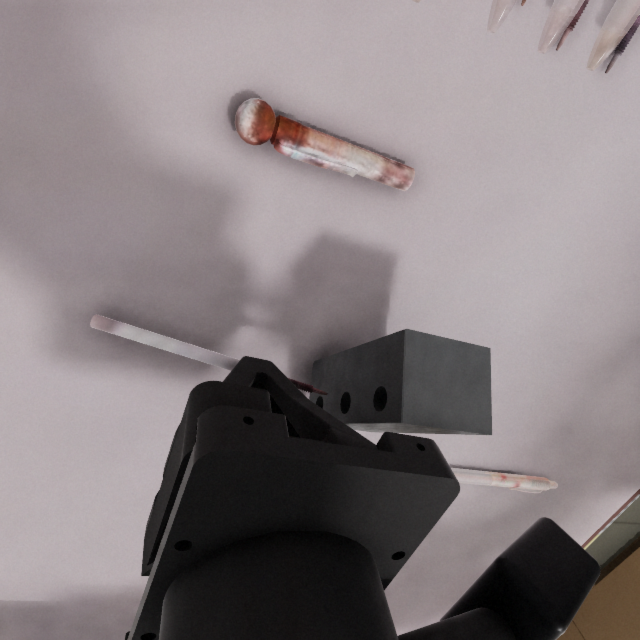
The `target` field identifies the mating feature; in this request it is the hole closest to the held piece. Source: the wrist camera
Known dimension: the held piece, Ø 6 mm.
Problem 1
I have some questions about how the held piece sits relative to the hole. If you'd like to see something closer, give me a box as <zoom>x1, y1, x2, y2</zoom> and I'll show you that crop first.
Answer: <zoom>280, 340, 380, 440</zoom>
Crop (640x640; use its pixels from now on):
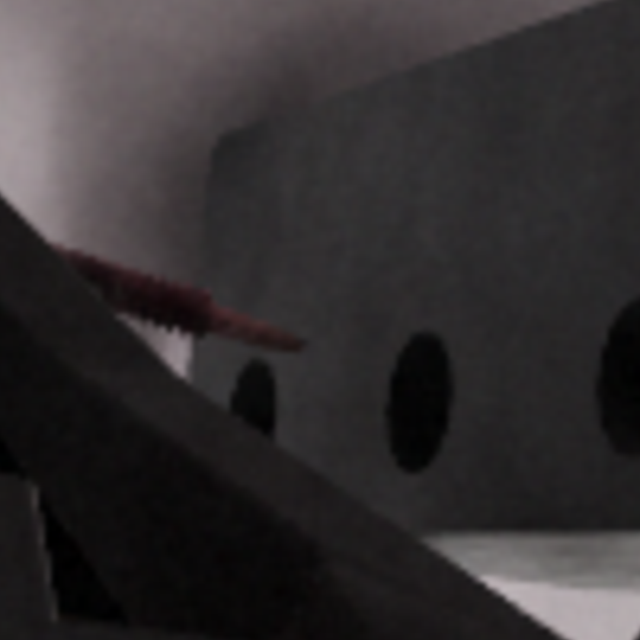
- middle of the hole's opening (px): [418, 401]
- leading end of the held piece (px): [305, 348]
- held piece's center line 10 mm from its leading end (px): [181, 308]
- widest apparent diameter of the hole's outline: 147 px
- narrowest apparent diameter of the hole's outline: 63 px
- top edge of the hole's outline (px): [428, 329]
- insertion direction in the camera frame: [0.91, 0.20, 0.36]
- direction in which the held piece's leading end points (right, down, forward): [0.93, 0.32, 0.18]
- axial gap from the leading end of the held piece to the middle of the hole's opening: 7 mm
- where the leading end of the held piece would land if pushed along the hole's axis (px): [390, 361]
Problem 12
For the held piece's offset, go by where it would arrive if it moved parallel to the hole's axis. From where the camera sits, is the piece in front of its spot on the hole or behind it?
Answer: behind
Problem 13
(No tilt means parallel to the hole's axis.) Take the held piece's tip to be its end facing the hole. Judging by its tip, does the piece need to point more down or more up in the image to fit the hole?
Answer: up
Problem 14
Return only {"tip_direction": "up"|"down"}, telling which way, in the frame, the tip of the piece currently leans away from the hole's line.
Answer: {"tip_direction": "down"}
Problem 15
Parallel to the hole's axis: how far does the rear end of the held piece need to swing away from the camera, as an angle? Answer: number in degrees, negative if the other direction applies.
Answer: -9
